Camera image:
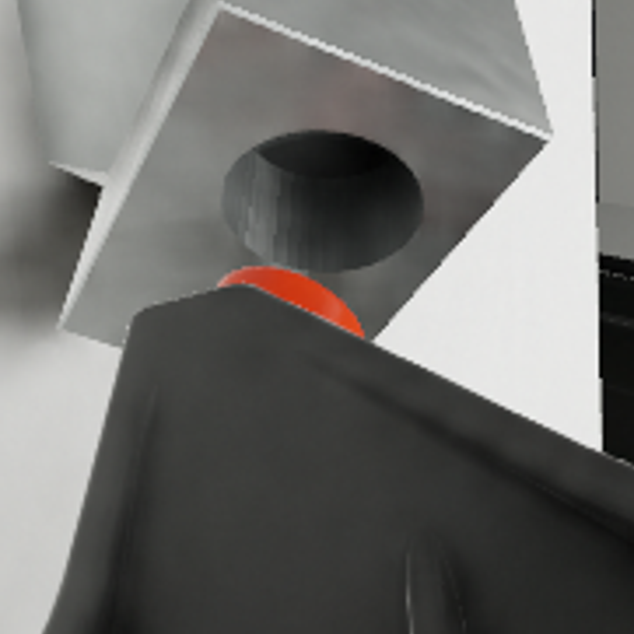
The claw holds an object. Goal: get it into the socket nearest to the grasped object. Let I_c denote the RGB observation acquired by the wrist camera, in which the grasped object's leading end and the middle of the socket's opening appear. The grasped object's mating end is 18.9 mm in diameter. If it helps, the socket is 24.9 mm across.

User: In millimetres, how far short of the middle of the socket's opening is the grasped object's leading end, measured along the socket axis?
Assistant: 17.8 mm
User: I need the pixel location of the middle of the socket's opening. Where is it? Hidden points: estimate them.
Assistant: [321, 206]
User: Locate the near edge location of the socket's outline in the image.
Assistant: [326, 130]
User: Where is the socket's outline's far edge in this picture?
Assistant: [316, 272]
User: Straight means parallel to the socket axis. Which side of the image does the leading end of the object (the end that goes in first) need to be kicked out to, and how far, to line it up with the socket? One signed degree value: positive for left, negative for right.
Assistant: 17°
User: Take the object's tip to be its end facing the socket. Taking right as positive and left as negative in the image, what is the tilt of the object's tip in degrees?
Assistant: 17°
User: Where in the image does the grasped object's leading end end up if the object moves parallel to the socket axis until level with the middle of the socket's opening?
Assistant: [298, 197]
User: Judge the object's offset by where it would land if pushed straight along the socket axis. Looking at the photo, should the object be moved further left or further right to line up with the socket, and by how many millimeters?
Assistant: Further right, 2.8 mm
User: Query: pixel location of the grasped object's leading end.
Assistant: [289, 322]
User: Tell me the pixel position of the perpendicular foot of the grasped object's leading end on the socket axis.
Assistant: [316, 331]
